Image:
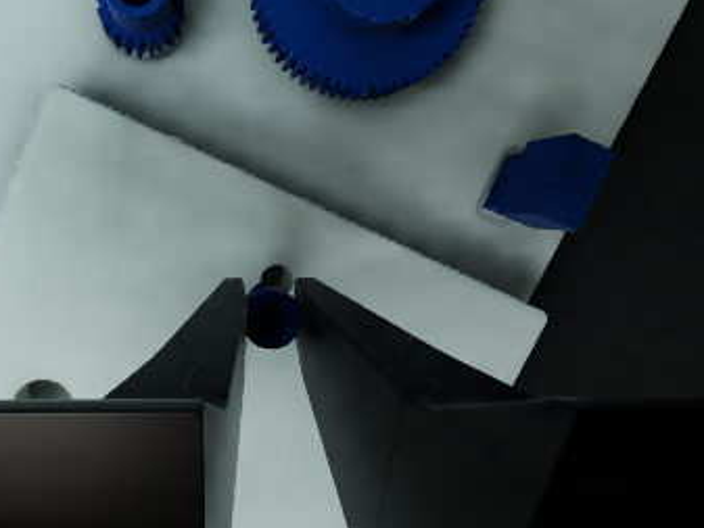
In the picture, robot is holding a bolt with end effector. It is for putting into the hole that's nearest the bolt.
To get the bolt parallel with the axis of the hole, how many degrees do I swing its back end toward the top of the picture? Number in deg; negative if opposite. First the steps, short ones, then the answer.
Leading end at (263, 297)
20 mm back along its center line: (268, 312)
If it were straight, that would be at (277, 314)
The difference has a component of 2.2 px toward the top of the picture
At about 4.28 px/mm, that's 2.2 / 4.28 = 0.5 mm
Its back end leans asin(0.5 / 20) = 1° that way, so its leading end points toward the bottom of the picture
Answer: -1

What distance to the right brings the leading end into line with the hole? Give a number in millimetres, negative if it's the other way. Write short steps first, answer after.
Leading end at (263, 297), hole at (277, 281)
Gap along the axis ≈ 1.0 mm
Pushed straight in, it lands at (262, 296)
Its miss has a component of 14.0 px to the left
Scale that way ≈ 3.66 px/mm
Offset = 14.0 / 3.66 = 3.8 mm
Answer: 3.8

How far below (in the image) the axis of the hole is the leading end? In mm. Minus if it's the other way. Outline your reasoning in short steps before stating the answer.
Leading end at (263, 297), hole at (277, 281)
Gap along the axis ≈ 1.0 mm
Pushed straight in, it lands at (262, 296)
Its miss has a component of 15.5 px toward the bottom of the picture
Scale that way ≈ 3.63 px/mm
Offset = 15.5 / 3.63 = 4.3 mm
Answer: 4.3

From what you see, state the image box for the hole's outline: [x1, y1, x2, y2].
[260, 264, 293, 297]

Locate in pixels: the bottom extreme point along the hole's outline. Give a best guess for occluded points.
(276, 297)

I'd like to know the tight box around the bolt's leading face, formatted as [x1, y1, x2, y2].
[248, 282, 278, 312]

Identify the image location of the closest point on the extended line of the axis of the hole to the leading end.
(277, 281)

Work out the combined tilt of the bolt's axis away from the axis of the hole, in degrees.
6°
